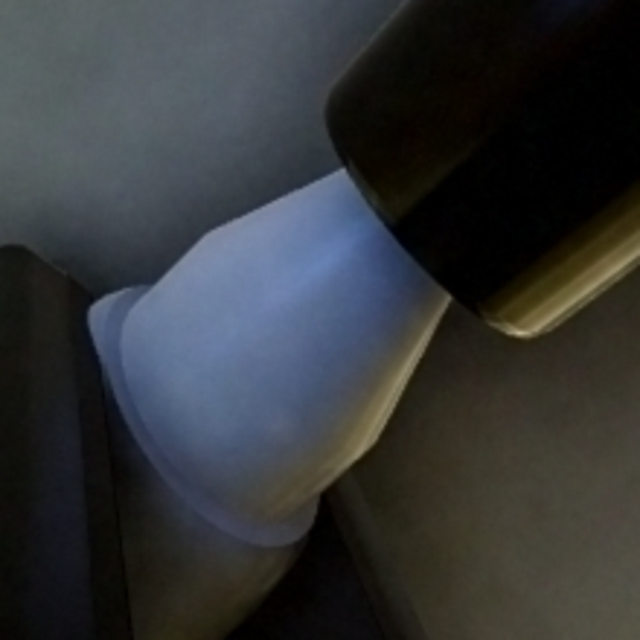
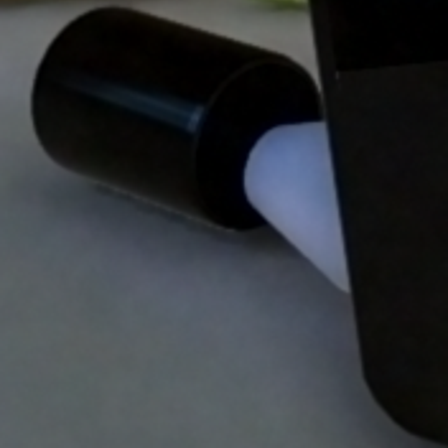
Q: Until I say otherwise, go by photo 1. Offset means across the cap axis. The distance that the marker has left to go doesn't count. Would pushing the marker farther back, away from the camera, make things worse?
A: Yes
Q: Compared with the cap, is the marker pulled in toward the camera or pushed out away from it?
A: Pushed out
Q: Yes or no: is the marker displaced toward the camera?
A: No
